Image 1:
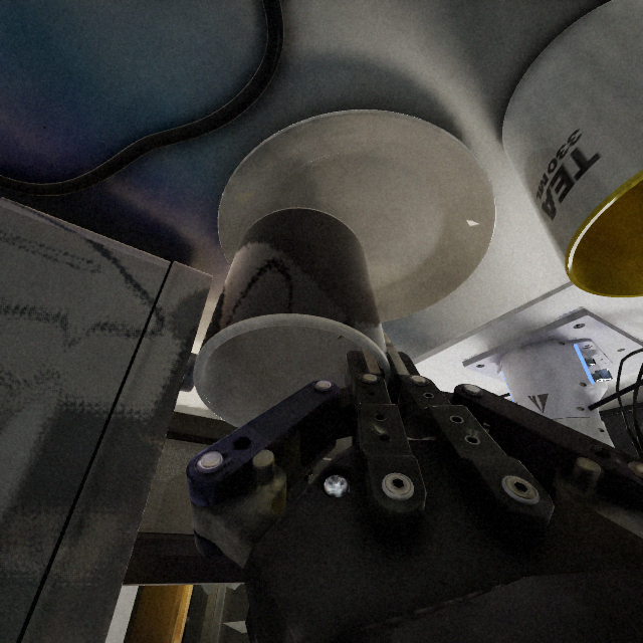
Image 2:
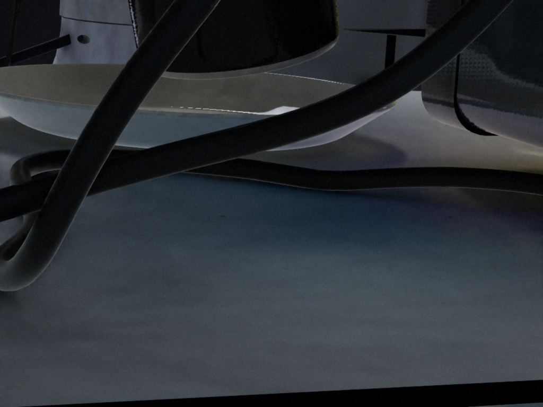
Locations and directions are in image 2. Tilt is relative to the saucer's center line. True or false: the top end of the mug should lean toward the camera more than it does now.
False

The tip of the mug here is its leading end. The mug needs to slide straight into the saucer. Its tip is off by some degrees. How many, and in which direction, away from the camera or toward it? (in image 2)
10 degrees, away from the camera.

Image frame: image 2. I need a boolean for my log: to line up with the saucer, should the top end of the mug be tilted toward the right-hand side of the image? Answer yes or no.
yes

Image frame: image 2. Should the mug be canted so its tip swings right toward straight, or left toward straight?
Left

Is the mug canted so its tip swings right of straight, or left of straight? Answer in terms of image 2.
Right

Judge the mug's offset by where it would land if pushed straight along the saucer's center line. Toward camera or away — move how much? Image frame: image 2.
26 mm away from the camera.

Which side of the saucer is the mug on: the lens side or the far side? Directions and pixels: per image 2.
the lens side

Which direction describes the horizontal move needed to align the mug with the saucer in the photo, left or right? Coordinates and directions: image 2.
Left

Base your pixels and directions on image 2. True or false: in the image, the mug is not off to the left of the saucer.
True
